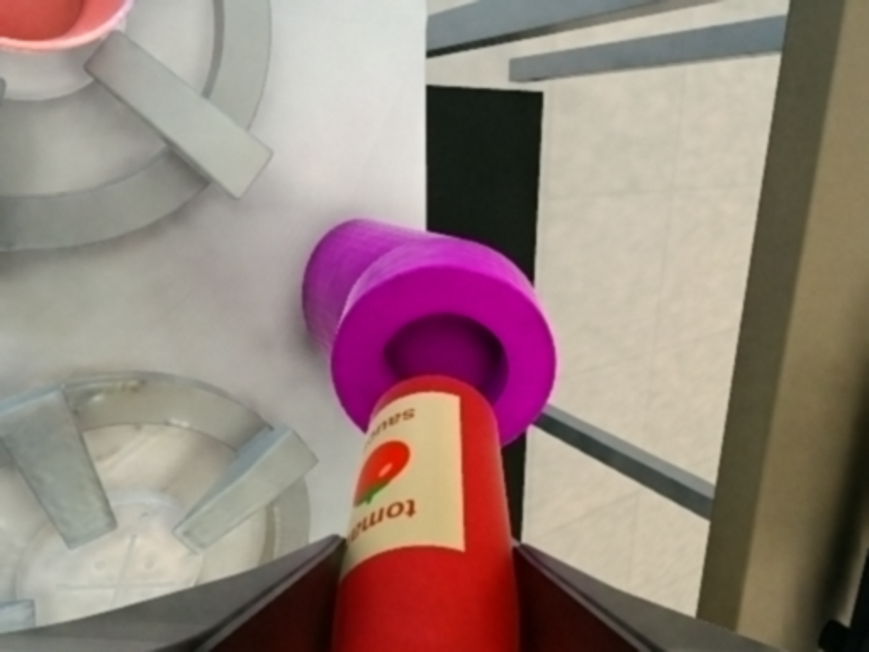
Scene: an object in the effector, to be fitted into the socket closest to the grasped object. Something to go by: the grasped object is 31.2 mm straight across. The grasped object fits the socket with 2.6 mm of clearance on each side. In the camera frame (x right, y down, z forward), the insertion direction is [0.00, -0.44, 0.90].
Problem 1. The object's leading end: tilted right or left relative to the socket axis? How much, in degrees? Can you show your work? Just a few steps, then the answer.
Leading end at (433, 427)
50 mm back along its center line: (427, 596)
If it were straight, that would be at (432, 598)
The difference has a component of 5.4 px left
At about 5.83 px/mm, that's 5.4 / 5.83 = 0.9 mm
Its rear end leans asin(0.9 / 50) = 1° that way, so its leading end points right
Answer: right, 1°
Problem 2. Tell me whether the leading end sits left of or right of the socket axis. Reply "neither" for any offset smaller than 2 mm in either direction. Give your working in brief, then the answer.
Leading end at (433, 427), socket at (443, 371)
Gap along the axis ≈ 24.5 mm
Pushed straight in, it lands at (433, 376)
Its miss has a component of 10.0 px left
Scale that way ≈ 3.56 px/mm
Offset = 10.0 / 3.56 = 2.8 mm
Answer: left
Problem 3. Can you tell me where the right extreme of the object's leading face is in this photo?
(496, 427)
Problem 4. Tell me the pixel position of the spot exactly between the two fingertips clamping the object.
(422, 559)
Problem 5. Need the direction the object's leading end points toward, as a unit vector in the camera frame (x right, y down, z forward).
[0.02, -0.43, 0.90]
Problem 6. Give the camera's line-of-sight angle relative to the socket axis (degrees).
30°
